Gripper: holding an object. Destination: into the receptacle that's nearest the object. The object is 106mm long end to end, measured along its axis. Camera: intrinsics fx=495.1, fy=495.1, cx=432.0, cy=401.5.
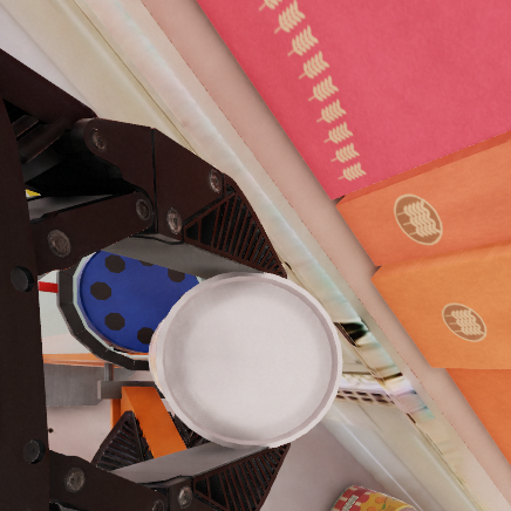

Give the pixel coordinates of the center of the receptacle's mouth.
(148, 298)

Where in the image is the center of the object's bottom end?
(214, 359)

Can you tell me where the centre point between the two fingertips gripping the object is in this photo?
(262, 361)

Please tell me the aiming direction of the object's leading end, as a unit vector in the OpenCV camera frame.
[-0.51, -0.08, 0.85]

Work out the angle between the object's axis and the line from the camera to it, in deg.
7°

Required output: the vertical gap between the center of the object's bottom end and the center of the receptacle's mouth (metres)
0.0310 m

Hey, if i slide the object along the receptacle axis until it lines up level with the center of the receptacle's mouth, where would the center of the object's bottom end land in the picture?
(193, 359)

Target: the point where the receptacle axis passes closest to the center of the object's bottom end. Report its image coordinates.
(167, 293)

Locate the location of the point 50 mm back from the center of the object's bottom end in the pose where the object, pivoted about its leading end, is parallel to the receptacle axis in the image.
(258, 359)

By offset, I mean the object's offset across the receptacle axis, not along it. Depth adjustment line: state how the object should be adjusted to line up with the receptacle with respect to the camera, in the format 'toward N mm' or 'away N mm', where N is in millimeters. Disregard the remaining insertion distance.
toward 16.4 mm

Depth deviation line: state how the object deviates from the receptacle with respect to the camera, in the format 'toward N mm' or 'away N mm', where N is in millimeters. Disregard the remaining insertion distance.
away 16.4 mm

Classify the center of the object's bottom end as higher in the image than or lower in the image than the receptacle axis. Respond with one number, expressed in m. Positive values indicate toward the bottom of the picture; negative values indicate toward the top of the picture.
0.0353

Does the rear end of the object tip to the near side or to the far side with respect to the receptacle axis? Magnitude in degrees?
near side, 14°

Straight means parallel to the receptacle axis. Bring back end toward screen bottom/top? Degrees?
Toward screen bottom, 2°

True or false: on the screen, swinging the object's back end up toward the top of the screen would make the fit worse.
True
